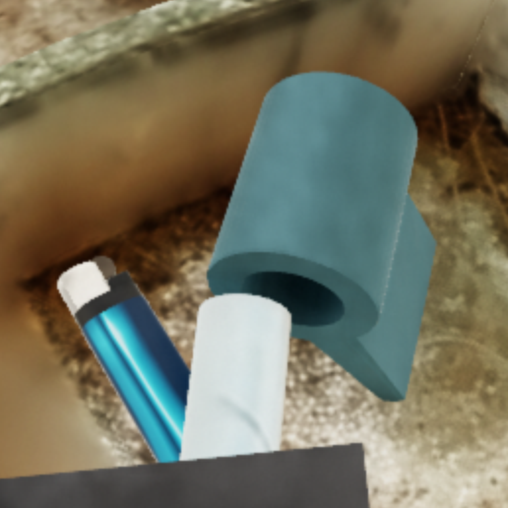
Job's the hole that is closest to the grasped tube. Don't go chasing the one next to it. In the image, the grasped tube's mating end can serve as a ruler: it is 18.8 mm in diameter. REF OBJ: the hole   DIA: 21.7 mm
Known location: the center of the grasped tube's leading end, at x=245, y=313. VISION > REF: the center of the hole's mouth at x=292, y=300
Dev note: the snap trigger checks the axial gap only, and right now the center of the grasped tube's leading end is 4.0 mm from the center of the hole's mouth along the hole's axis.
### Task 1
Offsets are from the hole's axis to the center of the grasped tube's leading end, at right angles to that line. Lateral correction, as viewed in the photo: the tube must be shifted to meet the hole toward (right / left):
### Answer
Right

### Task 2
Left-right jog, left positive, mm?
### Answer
-8.4 mm

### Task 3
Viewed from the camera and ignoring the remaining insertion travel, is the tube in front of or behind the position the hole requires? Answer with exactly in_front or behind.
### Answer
behind

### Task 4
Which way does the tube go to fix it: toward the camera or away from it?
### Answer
Toward the camera, 3.8 mm.

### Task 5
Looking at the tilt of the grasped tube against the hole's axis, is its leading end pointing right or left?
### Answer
Left

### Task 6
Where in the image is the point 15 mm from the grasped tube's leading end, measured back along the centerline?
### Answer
x=238, y=382

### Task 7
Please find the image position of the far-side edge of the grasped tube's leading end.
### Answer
x=240, y=331

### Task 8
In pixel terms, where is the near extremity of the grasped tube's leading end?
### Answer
x=249, y=293

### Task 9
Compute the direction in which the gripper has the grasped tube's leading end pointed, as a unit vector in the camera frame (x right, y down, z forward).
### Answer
[0.11, -0.96, 0.26]

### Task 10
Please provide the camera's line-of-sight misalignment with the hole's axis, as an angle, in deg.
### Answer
63 degrees

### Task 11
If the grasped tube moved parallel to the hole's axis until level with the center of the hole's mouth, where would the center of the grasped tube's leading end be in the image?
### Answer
x=250, y=296
